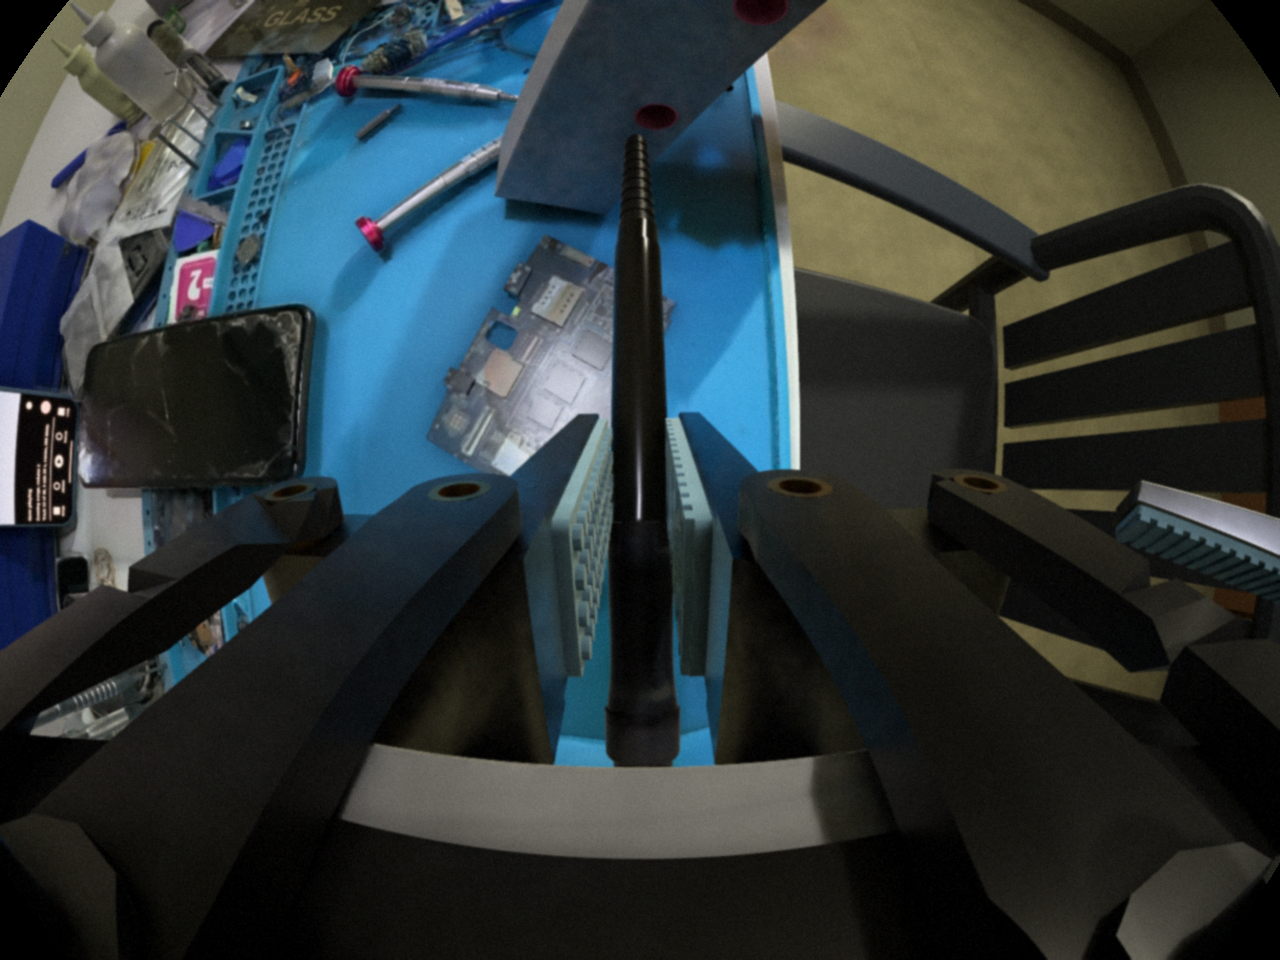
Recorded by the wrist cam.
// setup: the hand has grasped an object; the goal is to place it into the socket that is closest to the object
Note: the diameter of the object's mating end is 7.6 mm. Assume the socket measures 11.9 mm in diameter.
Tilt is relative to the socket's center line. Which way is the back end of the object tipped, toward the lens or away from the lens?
Toward the lens

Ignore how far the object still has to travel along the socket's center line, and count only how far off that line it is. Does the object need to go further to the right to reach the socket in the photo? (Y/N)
Y

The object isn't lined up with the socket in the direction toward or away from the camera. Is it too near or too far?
Too far
